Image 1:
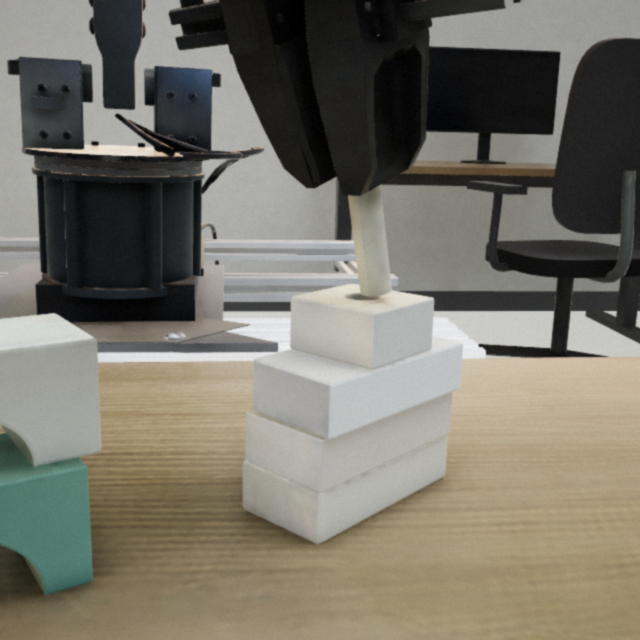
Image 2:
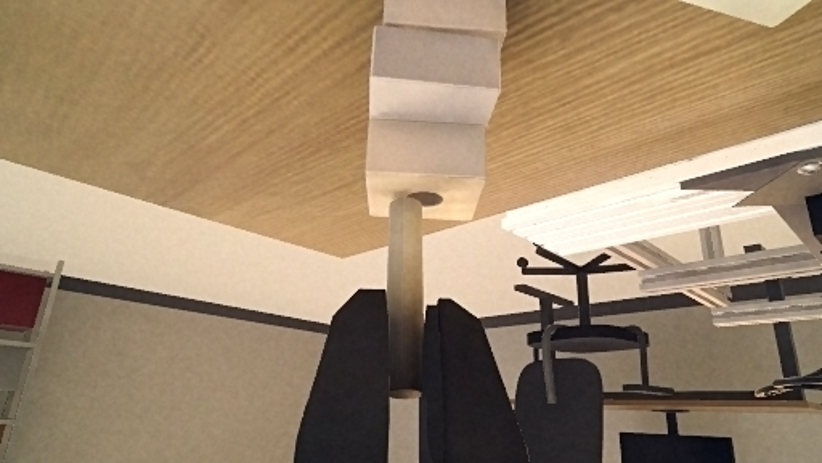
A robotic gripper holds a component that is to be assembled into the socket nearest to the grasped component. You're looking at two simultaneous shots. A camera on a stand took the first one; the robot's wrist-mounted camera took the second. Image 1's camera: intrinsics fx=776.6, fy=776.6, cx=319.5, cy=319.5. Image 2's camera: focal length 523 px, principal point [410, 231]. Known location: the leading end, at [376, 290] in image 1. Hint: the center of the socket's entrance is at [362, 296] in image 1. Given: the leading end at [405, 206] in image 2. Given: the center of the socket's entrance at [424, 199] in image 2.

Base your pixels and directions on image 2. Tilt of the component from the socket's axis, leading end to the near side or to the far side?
far side
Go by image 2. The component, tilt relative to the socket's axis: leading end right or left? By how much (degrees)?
2° left
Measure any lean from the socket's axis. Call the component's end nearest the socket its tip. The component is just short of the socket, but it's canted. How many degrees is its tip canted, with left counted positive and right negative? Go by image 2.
+2°
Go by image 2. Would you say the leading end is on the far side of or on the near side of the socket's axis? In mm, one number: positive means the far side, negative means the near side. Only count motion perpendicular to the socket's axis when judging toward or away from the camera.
0
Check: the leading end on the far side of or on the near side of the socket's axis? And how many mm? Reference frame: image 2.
0 mm
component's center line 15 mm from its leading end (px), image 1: [369, 239]
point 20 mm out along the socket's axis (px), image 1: [364, 225]
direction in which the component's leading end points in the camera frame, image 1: [0.14, 0.92, 0.36]
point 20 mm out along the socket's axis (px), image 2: [422, 272]
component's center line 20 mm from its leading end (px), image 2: [405, 274]
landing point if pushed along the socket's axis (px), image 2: [405, 198]
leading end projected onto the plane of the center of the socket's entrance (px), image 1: [375, 299]
